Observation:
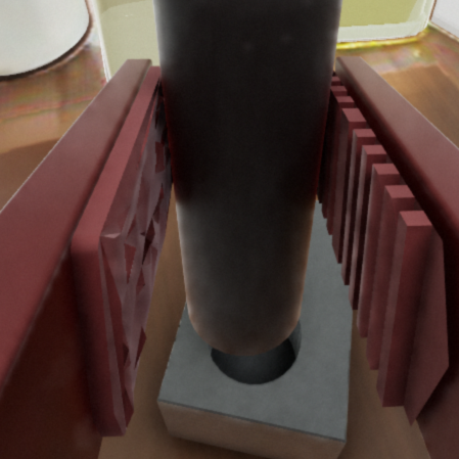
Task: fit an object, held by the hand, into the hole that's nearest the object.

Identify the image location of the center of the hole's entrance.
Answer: x=254, y=332
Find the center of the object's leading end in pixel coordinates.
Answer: x=244, y=303
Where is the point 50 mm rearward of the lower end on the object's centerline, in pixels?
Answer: x=246, y=112
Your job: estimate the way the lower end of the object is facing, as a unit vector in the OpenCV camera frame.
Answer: [-0.02, 0.79, 0.61]
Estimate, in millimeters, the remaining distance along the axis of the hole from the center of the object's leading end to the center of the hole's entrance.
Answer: 27 mm
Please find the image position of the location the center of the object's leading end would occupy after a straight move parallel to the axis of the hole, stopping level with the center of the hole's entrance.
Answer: x=244, y=353
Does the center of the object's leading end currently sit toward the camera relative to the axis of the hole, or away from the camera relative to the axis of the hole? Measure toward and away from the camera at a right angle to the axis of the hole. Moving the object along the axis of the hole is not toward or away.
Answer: toward
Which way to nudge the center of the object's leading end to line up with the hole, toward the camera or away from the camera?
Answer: away
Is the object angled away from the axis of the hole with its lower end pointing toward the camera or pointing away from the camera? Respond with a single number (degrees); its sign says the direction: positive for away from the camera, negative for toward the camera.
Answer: -6.7
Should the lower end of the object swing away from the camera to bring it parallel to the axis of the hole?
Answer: yes
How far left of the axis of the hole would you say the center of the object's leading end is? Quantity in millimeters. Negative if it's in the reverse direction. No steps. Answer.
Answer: 2
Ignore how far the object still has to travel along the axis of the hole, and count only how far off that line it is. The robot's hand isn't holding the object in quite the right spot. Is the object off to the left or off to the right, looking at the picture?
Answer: It's off to the left.
